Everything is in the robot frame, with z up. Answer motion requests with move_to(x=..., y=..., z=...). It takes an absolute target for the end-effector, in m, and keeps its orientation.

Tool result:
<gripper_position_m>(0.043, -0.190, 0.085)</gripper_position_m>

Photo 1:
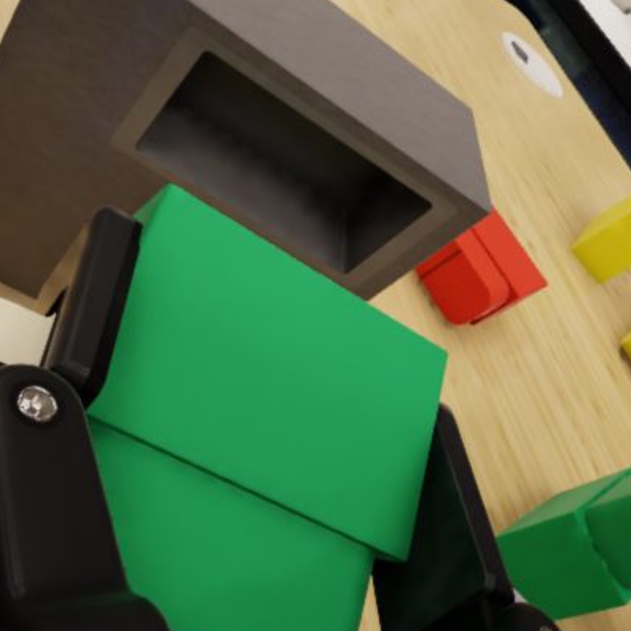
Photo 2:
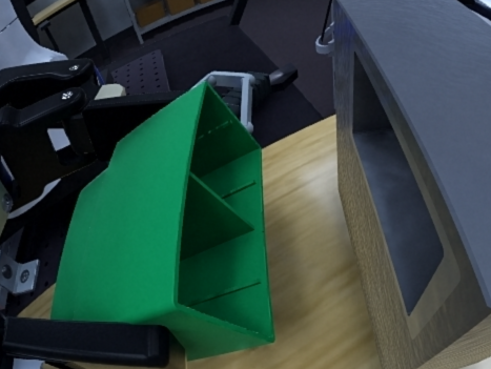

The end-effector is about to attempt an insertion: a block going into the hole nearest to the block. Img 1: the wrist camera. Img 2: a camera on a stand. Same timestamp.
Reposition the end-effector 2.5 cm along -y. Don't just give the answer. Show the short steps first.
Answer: Now at (0.043, -0.190, 0.085)
Move by (0.000, -0.025, 0.000)
x: 0.043 + 0.000 = 0.043
y: -0.190 - 0.025 = -0.215
z: 0.085 + 0.000 = 0.085
Answer: move_to(x=0.043, y=-0.215, z=0.085)
